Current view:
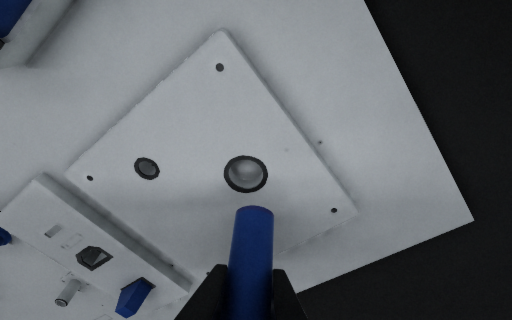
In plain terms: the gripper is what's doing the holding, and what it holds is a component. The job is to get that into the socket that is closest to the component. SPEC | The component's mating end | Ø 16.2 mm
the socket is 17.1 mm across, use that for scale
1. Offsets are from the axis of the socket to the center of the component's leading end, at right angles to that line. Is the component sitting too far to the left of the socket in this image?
No
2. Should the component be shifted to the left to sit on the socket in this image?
Yes
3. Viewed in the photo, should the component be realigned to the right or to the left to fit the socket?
Left
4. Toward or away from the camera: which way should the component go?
Toward the camera
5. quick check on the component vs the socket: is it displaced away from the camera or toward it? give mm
away from the camera, 2.7 mm
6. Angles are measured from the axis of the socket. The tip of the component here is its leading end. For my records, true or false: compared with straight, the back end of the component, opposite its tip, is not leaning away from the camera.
False
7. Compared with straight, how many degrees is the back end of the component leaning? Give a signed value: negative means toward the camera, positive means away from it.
+19°
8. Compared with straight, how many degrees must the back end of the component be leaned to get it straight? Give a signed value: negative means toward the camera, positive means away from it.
-19°
